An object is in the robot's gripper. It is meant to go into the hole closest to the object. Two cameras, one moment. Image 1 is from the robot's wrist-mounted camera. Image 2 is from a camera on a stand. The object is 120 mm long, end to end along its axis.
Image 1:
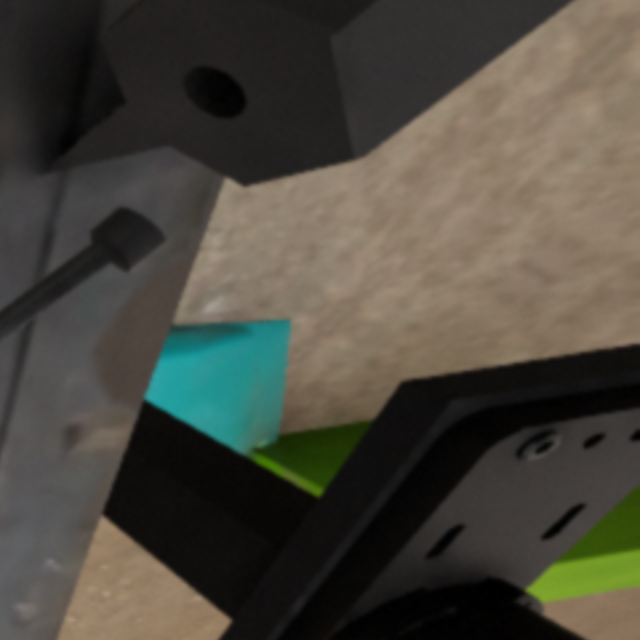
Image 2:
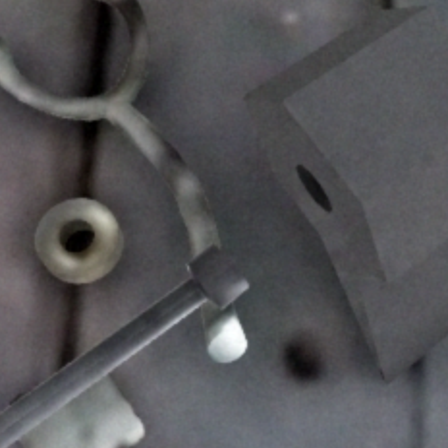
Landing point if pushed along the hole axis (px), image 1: (272, 119)
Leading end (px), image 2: (232, 263)
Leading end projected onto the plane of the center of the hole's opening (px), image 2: (332, 192)
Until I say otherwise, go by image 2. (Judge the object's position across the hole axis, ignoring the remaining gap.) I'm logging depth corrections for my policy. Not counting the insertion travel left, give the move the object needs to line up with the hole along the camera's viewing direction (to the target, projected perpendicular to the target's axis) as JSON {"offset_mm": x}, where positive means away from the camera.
{"offset_mm": 7.3}
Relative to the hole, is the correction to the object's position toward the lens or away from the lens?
Away from the lens
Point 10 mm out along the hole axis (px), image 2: (256, 228)
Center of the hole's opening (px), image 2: (313, 188)
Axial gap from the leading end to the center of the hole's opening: 16.4 mm
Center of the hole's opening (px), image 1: (213, 92)
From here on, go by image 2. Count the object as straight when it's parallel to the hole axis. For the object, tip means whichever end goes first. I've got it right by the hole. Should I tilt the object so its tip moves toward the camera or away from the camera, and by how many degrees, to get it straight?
Tip away from the camera, 4°
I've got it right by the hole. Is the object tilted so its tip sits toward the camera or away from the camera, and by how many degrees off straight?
Tip toward the camera, 4°
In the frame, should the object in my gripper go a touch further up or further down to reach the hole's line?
up
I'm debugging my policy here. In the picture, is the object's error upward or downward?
Downward
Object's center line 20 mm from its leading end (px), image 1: (1, 329)
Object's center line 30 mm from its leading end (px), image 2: (25, 416)
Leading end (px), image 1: (142, 224)
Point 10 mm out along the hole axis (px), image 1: (138, 156)
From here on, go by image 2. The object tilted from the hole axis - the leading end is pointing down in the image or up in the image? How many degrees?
Up, 1 degree
